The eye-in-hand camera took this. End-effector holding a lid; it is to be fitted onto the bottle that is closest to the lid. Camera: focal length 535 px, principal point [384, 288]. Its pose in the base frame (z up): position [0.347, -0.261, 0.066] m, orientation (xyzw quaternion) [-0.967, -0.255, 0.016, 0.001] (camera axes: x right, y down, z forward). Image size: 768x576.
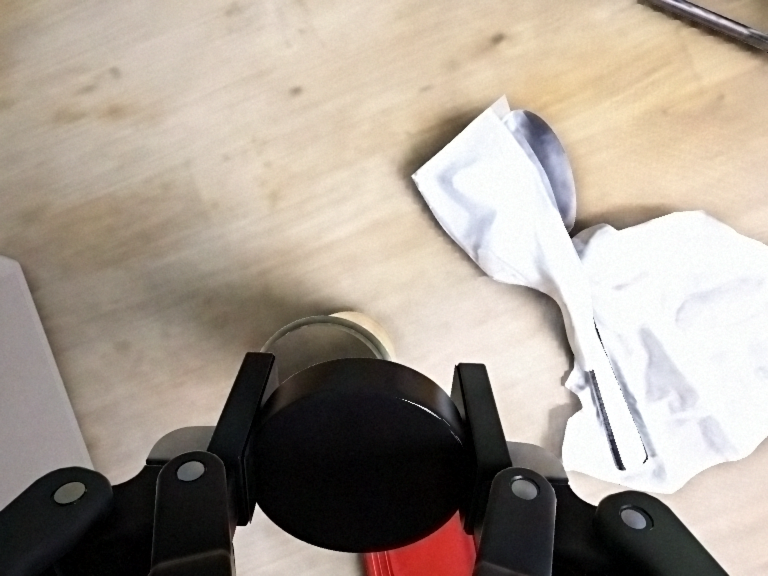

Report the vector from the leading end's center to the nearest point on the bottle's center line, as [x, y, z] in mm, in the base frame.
[-15.8, -5.5, 0.0]
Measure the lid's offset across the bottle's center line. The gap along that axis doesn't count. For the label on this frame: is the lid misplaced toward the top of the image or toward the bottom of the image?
Bottom
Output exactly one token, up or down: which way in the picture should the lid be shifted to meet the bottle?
up
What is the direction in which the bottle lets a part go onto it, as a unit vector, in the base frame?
[0.00, 0.00, -1.00]
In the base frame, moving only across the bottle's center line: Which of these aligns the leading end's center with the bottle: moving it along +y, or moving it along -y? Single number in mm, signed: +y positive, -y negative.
-5.5
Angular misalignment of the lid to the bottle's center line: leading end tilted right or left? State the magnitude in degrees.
Left, 2°
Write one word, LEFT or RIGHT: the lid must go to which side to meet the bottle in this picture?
LEFT
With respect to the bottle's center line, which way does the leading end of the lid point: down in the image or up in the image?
Up
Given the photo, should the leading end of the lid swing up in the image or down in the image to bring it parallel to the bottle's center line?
Down
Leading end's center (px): [360, 443]
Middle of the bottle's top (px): [319, 396]
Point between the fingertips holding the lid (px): [364, 383]
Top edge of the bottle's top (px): [319, 325]
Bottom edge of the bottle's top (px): [319, 467]
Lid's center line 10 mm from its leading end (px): [359, 475]
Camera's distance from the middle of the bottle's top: 17.5 cm
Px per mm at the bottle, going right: 3.1
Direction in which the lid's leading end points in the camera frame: [0.00, -0.45, 0.89]
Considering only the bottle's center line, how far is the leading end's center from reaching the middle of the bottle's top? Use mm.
Unclear from nearly end-on: about 29 to 47 mm. A side view would help.
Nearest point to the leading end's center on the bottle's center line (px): [292, 430]
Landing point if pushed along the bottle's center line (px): [370, 406]
